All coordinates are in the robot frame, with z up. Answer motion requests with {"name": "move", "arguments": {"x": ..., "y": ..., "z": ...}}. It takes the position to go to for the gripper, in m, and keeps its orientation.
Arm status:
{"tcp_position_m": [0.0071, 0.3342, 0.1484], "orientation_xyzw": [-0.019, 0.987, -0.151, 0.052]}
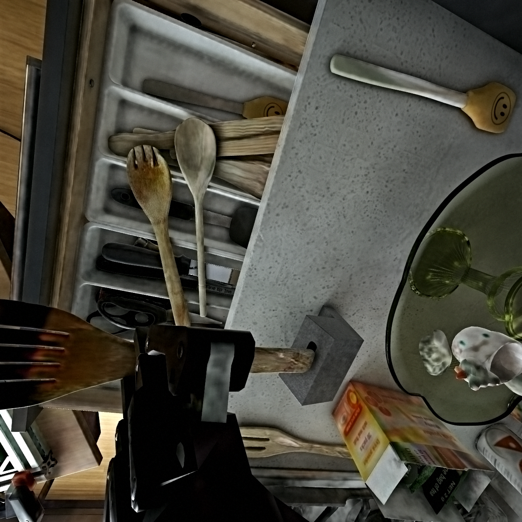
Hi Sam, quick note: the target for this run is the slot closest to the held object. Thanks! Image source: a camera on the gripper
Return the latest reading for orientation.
[-0.019, 0.987, -0.151, 0.052]
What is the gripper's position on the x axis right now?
0.0071
